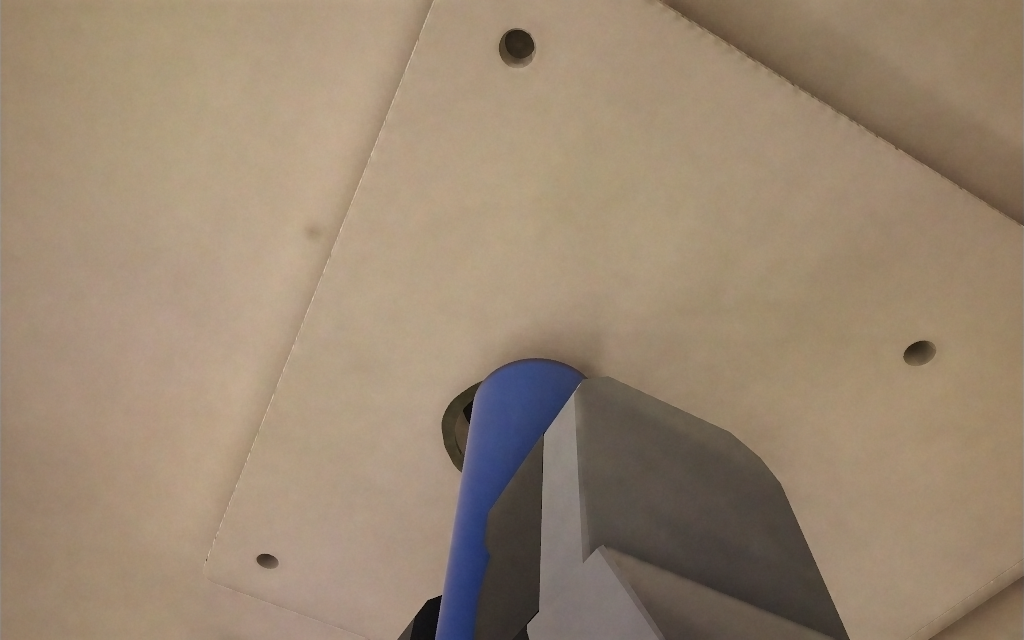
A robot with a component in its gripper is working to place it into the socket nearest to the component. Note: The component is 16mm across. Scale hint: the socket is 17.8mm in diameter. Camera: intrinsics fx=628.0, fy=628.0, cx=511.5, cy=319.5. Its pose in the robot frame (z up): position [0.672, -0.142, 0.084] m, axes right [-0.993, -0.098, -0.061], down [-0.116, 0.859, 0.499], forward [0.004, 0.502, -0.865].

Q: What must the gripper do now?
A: Shift the component 2.3 mm to the left and 9.9 mm further from the camera. Then slide it straight in.
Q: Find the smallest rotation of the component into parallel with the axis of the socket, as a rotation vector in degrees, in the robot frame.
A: [1, 1, 0]
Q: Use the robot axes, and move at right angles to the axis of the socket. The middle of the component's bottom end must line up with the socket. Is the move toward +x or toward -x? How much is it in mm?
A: 1.7 mm +x
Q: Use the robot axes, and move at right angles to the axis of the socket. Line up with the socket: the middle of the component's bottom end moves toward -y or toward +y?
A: +y
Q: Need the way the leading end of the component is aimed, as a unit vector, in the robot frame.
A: [0.01, -0.01, -1.00]
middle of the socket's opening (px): (517, 438)
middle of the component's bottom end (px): (536, 408)
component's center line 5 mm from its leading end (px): (536, 435)
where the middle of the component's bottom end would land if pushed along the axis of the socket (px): (538, 382)
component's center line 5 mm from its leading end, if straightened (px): (535, 434)
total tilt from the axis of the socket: 1°
